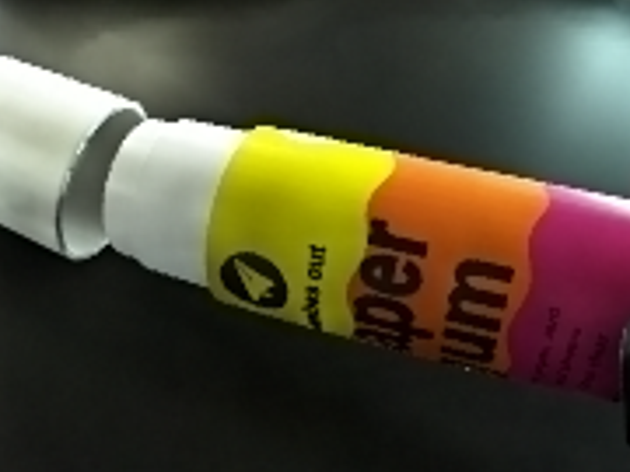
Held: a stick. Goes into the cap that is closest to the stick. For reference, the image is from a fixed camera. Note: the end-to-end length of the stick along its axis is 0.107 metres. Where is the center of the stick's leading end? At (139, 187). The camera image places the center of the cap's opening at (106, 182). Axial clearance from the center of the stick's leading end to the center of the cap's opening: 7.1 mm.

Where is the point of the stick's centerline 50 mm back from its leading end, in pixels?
(423, 257)
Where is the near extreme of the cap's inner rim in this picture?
(72, 168)
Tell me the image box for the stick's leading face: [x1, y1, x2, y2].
[100, 119, 173, 253]
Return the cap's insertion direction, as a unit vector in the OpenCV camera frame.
[-0.89, -0.31, 0.34]
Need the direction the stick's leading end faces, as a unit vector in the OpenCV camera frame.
[-0.89, -0.18, 0.41]
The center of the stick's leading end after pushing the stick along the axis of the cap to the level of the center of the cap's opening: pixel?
(105, 173)
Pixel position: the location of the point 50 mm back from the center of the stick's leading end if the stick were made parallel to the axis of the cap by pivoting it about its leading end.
(414, 293)
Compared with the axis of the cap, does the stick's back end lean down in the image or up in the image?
Up
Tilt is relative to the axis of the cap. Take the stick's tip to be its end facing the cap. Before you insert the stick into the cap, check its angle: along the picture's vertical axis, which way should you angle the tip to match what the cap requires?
Up
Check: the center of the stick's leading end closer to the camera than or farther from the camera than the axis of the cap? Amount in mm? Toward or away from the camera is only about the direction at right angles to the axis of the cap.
Closer, 2 mm
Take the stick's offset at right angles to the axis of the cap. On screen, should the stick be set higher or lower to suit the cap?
lower
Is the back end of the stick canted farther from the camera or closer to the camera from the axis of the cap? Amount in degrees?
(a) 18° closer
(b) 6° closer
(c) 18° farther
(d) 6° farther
b
